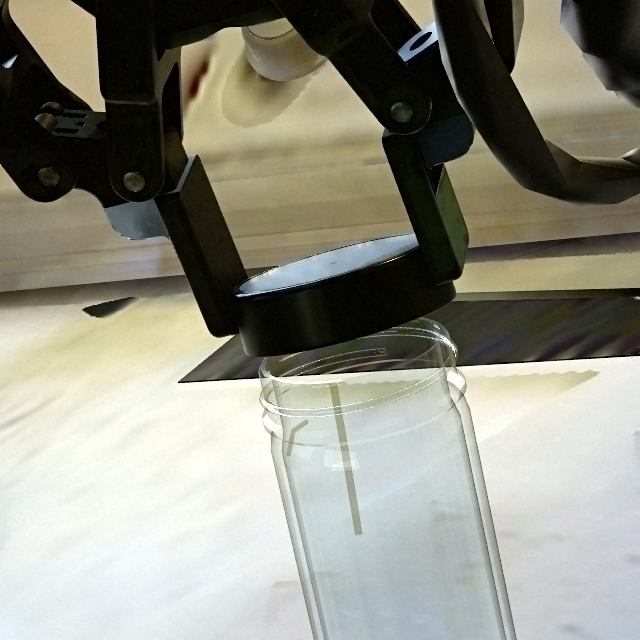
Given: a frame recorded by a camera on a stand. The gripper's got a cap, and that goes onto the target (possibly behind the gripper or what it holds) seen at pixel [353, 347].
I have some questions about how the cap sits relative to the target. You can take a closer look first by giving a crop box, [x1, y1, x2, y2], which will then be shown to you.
[180, 150, 540, 510]
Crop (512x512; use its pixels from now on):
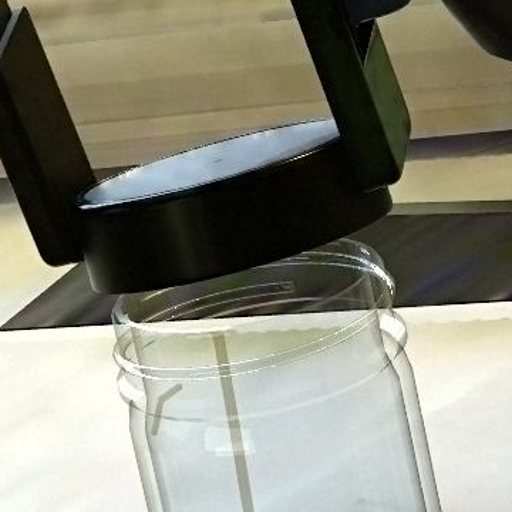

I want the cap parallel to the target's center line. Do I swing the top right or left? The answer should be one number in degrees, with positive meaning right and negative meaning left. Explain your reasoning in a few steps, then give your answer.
Bottom at (242, 246)
10 mm back along its center line: (226, 186)
If it were straight, that would be at (231, 187)
The difference has a component of 4.5 px left
At about 6.27 px/mm, that's 4.5 / 6.27 = 0.7 mm
Its top leans asin(0.7 / 10) = 4° that way, so its bottom points right
Answer: 4

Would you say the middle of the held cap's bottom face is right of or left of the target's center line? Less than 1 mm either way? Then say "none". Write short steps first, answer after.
Bottom at (242, 246), target at (246, 281)
Gap along the axis ≈ 5.8 mm
Pushed straight on, it lands at (249, 280)
Its miss has a component of 3.6 px right
Scale that way ≈ 6.23 px/mm
Offset = 3.6 / 6.23 = 0.6 mm
Answer: none

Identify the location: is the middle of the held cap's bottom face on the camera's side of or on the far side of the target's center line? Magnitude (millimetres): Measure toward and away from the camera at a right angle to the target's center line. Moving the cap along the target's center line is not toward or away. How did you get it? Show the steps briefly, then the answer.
Bottom at (242, 246), target at (246, 281)
Gap along the axis ≈ 5.8 mm
Pushed straight on, it lands at (249, 280)
Its miss has a component of 0.3 px away from the camera
Scale that way ≈ 1.94 px/mm
Offset = 0.3 / 1.94 = 0.2 mm
Answer: far side, 0.2 mm

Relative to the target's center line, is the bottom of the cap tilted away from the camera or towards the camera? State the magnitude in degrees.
towards, 9°

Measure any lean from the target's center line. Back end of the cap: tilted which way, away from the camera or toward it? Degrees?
Away from the camera, 9°
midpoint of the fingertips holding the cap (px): (236, 214)
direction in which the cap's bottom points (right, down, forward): [0.27, 0.95, 0.15]
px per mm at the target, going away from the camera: 1.9
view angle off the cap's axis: 81°
